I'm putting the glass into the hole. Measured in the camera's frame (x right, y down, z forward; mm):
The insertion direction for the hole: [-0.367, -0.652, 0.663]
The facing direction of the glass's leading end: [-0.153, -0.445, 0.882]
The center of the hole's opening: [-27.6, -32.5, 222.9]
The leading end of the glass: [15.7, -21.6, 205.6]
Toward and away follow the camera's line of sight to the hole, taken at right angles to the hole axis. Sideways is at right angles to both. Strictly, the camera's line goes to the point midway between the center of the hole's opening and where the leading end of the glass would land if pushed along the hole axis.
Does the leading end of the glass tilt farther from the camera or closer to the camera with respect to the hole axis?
farther
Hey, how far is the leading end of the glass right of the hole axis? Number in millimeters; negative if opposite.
31.9
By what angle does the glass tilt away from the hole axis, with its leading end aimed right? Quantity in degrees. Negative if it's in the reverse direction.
3.7
